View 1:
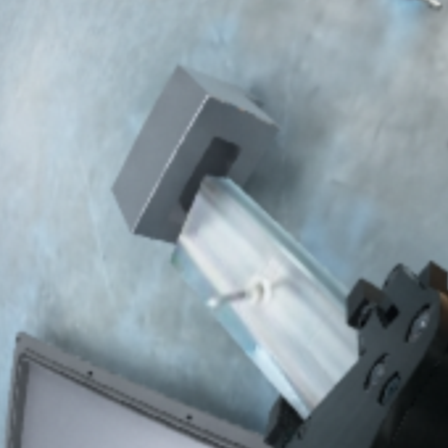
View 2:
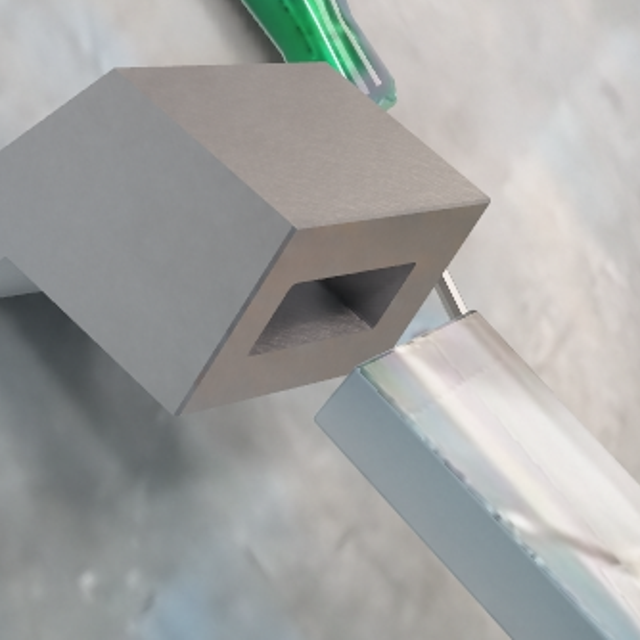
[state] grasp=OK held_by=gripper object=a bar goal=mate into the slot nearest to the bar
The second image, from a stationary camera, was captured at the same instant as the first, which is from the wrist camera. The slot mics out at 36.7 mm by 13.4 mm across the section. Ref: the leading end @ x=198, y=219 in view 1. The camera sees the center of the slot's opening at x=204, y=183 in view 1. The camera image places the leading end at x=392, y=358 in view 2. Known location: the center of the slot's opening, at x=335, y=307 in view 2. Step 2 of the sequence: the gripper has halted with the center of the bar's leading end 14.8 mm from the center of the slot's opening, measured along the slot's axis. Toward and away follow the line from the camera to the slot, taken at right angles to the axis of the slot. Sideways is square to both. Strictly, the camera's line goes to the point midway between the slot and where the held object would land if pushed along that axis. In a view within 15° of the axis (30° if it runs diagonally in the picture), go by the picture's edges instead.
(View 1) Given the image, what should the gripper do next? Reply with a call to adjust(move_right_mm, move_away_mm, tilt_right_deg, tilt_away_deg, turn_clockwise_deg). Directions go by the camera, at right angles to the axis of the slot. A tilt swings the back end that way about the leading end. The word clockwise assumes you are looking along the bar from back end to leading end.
adjust(9.1, -1.0, -7, -5, 6)

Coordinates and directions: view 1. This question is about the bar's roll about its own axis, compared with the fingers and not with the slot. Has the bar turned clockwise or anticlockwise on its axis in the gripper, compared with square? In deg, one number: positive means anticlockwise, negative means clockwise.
6

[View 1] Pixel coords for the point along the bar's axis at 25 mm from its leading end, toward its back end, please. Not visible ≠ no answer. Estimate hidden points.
x=233, y=258

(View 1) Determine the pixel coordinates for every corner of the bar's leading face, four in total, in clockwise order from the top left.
x=204, y=173, x=230, y=178, x=193, y=261, x=167, y=260

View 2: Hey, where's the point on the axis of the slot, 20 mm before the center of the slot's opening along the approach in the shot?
x=433, y=395

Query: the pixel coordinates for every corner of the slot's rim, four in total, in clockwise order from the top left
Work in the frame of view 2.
x=292, y=283, x=417, y=261, x=373, y=329, x=245, y=357

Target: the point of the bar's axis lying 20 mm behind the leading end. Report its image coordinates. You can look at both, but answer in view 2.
x=489, y=463

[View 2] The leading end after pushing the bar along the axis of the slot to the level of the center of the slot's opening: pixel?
x=319, y=292

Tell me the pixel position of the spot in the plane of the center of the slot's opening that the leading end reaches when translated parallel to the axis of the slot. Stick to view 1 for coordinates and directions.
x=184, y=199

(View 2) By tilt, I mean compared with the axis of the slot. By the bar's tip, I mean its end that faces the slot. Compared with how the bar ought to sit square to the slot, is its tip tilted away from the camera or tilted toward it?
Toward it

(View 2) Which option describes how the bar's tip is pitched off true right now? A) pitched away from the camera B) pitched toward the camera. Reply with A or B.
B
